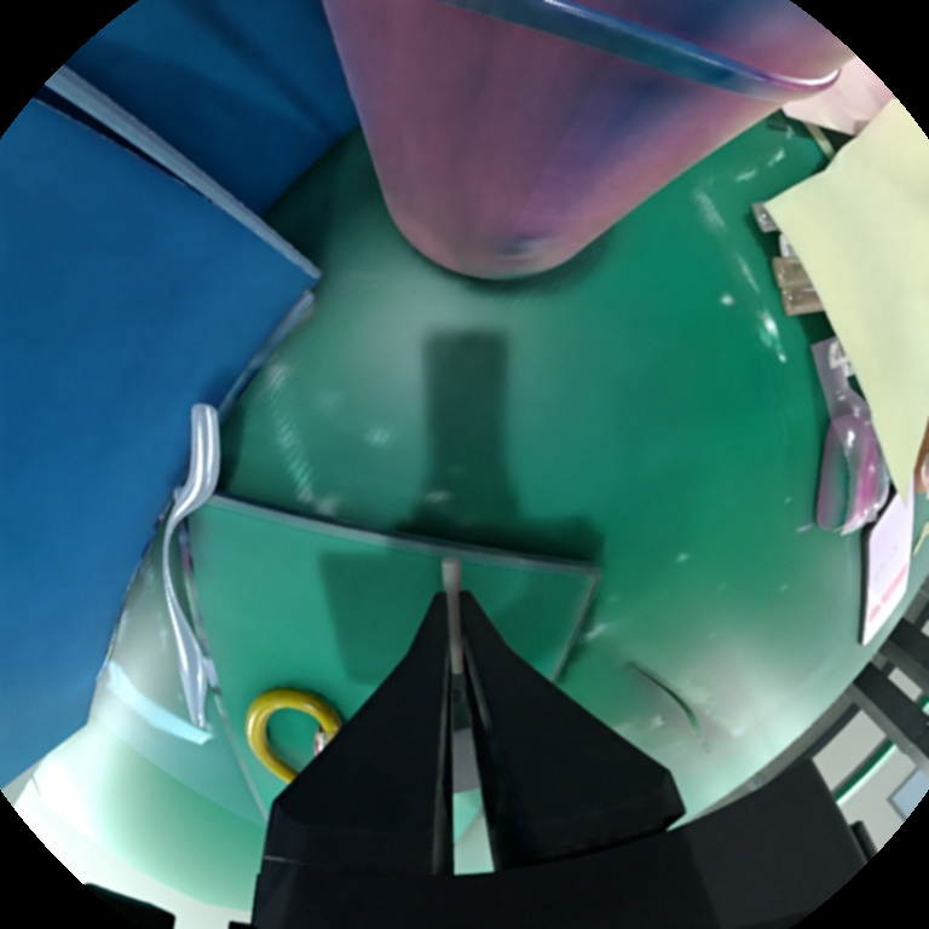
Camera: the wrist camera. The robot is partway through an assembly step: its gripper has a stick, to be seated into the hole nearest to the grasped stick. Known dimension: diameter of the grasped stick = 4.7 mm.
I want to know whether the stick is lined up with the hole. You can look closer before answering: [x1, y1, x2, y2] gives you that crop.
[390, 580, 530, 720]
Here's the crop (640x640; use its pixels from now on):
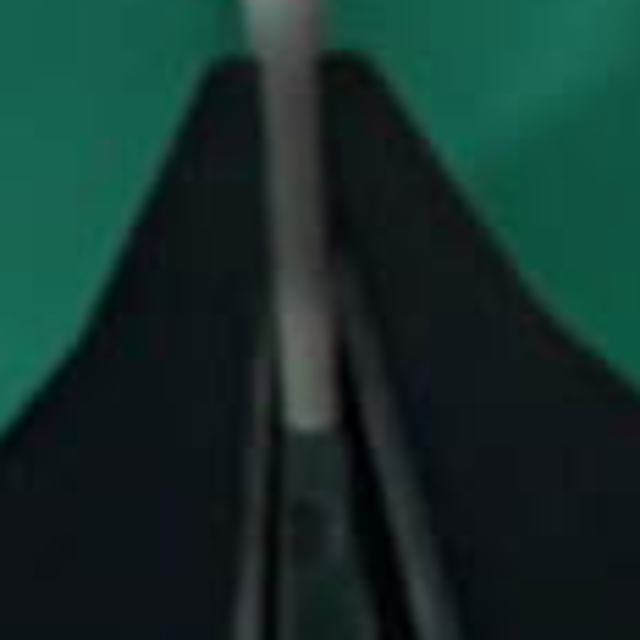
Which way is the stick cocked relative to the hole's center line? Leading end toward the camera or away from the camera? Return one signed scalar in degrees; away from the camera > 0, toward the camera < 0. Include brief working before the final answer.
If it were straight, the stick would be seen about 45° from end-on
It's seen about 49° from end-on
Its rear end leans 49 - 45 = 4° away from the camera, so its leading end points toward the camera
Final answer: -4
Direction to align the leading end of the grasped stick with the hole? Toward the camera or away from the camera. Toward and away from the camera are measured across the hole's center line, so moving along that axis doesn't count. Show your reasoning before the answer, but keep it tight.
Leading end at [308, 409], hole at [281, 533]
Gap along the axis ≈ 10.2 mm
Pushed straight in, it lands at [311, 507]
Its miss has a component of 25.8 px away from the camera
Scale that way ≈ 10.26 px/mm
Offset = 25.8 / 10.26 = 2.5 mm
Final answer: Toward
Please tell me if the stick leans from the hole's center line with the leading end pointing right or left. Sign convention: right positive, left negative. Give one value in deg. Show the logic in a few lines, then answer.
Leading end at [308, 409]
30 mm back along its center line: [286, 27]
If it were straight, that would be at [298, 46]
The difference has a component of 11.1 px left
At about 17.14 px/mm, that's 11.1 / 17.14 = 0.6 mm
Its rear end leans asin(0.6 / 30) = 1° that way, so its leading end points right
Final answer: 1
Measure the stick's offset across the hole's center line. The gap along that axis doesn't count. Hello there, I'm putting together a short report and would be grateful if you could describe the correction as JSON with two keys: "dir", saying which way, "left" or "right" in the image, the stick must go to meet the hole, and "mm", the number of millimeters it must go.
{"dir": "left", "mm": 2.1}
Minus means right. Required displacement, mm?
2.1 mm
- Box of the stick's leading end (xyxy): [272, 387, 344, 431]
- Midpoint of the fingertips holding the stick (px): [291, 124]
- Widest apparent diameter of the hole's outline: 111 px
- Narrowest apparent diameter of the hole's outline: 79 px
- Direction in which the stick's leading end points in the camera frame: [0.03, 0.98, 0.19]
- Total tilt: 4°
